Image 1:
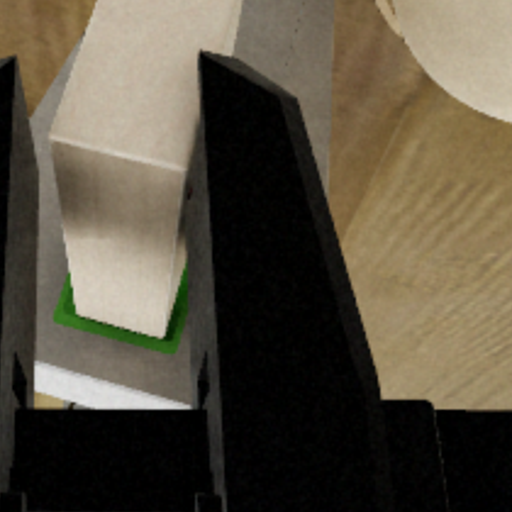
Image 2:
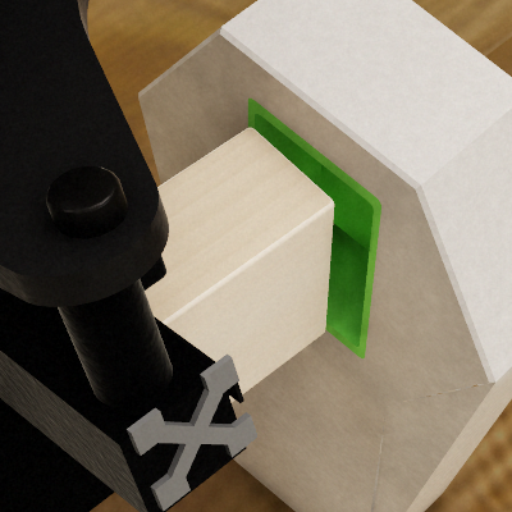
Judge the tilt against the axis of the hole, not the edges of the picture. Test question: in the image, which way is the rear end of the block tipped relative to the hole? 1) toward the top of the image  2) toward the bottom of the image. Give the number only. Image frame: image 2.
1
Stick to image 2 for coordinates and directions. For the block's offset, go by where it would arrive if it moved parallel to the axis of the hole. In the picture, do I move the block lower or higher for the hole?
Move it lower in the picture.
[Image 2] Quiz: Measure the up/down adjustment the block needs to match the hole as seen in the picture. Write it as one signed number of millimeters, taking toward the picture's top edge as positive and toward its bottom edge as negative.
-1.9 mm
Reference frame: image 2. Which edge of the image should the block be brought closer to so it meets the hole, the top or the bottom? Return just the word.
bottom
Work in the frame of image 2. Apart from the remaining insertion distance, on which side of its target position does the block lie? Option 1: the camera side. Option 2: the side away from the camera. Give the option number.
1
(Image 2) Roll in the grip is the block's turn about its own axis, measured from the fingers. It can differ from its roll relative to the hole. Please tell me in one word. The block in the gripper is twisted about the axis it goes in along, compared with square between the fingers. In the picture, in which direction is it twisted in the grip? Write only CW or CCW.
CW
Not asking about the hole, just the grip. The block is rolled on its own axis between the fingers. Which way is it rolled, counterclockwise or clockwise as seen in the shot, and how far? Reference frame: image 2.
Clockwise, 17°
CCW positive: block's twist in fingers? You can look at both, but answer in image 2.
-17°
